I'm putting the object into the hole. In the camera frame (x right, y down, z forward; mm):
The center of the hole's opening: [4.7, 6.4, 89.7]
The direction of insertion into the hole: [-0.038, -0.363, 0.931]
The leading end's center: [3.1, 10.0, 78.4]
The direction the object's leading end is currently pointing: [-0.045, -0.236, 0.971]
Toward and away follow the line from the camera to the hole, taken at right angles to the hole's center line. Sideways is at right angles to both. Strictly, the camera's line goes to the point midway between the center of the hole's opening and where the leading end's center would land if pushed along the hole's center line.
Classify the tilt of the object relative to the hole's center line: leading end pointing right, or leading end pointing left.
left
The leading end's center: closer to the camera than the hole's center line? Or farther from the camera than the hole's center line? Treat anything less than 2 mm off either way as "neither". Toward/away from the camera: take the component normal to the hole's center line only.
neither
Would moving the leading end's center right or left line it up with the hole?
right
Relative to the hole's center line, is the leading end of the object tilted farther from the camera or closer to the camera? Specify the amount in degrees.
farther, 7 deg
